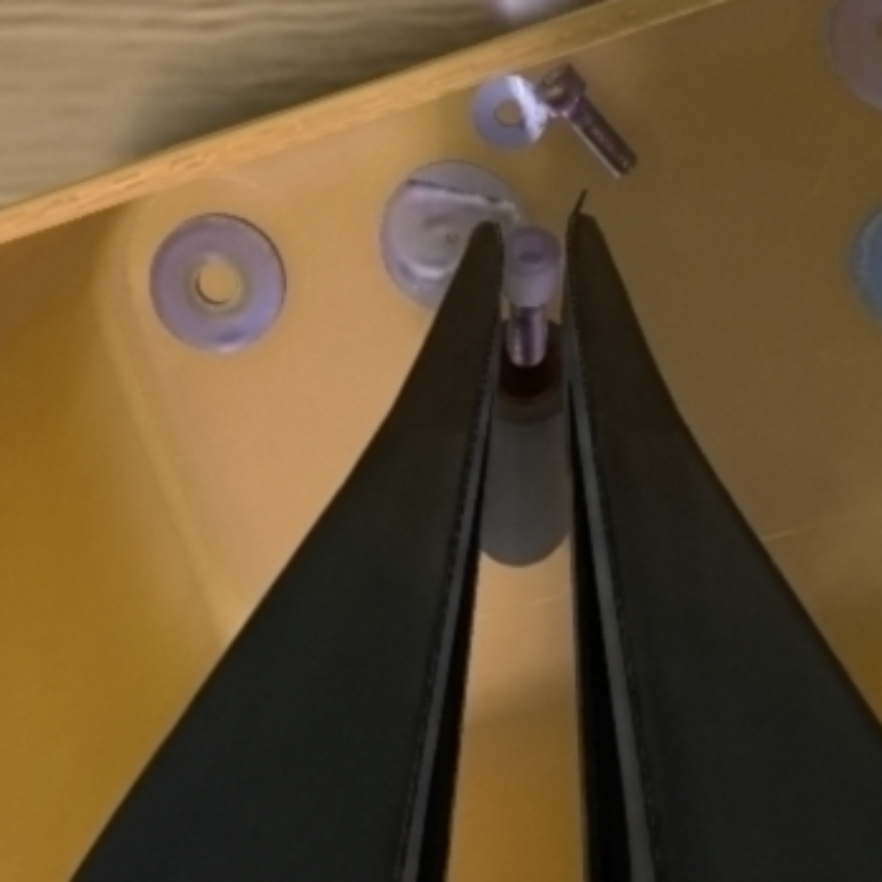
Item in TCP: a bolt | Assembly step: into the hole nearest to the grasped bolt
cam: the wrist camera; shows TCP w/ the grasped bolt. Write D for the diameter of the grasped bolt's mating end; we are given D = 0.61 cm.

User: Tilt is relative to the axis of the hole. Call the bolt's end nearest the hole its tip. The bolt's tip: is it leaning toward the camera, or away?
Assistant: away
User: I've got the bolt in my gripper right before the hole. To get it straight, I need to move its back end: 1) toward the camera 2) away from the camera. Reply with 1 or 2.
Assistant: 2
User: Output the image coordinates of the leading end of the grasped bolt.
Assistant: (526, 348)
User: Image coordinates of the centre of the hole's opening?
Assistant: (525, 365)
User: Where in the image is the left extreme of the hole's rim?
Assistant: (492, 365)
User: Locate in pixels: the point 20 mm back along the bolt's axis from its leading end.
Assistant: (530, 260)
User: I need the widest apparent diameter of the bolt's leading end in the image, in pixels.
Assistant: 39 px
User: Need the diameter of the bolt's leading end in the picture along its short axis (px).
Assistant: 37 px
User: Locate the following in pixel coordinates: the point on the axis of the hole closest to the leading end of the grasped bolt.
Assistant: (526, 348)
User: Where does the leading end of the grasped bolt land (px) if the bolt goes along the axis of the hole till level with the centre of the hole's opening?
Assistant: (526, 365)
